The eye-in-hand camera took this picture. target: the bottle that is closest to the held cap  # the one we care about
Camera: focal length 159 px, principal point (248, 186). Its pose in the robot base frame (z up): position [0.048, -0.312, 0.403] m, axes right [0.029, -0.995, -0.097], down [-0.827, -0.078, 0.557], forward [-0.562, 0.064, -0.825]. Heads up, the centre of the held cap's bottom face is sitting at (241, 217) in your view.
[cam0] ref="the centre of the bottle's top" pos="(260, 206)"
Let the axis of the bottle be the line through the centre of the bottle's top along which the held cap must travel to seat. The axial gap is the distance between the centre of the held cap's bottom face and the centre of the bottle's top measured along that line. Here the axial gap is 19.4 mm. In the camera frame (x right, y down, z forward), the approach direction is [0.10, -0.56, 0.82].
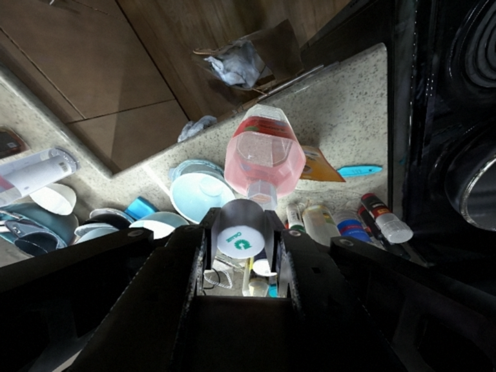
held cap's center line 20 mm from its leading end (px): (240, 239)
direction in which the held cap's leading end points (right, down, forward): [0.00, -0.50, 0.87]
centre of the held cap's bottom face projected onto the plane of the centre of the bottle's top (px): (244, 200)

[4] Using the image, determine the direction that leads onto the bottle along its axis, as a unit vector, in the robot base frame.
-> [0.00, 0.00, -1.00]

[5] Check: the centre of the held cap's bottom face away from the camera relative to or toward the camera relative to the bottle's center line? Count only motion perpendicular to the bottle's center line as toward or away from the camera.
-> toward

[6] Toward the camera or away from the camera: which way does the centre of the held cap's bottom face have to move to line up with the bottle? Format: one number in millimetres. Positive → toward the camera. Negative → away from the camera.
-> -4.5

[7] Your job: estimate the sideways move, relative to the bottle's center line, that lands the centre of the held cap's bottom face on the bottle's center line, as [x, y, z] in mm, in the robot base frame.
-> [-5.0, -13.2, 0.0]

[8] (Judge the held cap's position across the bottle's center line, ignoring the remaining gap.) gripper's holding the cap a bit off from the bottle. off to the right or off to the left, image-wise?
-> to the left

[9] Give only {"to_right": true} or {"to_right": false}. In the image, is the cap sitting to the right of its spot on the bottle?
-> {"to_right": false}

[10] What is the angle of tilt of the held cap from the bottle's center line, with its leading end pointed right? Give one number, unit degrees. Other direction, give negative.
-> -6

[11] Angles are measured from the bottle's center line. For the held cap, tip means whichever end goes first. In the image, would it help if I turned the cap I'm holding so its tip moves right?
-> Yes

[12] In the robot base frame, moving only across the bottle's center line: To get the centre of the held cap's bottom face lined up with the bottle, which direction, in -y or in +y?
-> -y

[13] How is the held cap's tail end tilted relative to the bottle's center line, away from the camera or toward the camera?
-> toward
